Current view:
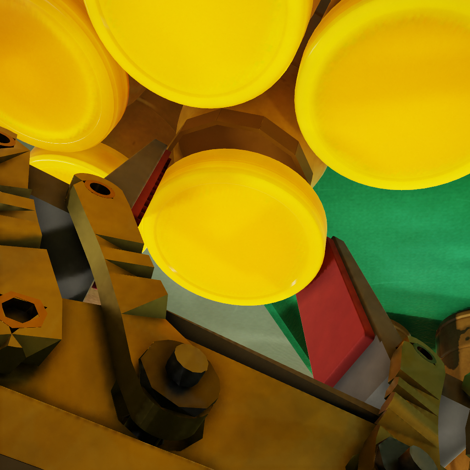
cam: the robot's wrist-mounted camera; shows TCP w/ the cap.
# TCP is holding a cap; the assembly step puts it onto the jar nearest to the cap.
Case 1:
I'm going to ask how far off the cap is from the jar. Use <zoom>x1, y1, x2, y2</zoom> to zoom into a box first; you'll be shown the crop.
<zoom>110, 70, 380, 340</zoom>
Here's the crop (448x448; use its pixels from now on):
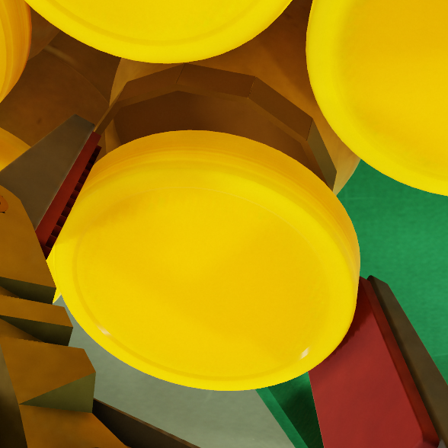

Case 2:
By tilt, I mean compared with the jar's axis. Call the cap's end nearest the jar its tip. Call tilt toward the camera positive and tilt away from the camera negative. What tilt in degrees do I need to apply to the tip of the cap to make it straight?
+7°

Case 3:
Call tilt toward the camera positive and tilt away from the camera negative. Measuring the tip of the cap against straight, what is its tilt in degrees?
-7°

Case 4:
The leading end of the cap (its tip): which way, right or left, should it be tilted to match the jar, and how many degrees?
Right, 3°

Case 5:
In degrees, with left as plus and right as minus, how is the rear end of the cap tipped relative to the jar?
-3°

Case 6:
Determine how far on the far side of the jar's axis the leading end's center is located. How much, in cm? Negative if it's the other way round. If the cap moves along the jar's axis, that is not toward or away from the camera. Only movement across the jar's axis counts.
0.28

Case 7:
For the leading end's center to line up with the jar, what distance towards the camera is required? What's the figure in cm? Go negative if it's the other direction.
0.28
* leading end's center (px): [209, 258]
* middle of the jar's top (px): [204, 193]
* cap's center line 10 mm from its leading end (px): [200, 293]
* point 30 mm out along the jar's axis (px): [162, 301]
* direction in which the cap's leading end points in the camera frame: [0.17, -0.67, 0.73]
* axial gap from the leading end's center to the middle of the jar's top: 1.40 cm
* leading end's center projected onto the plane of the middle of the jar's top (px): [226, 211]
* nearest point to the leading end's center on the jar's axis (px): [186, 240]
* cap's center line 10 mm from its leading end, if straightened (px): [196, 296]
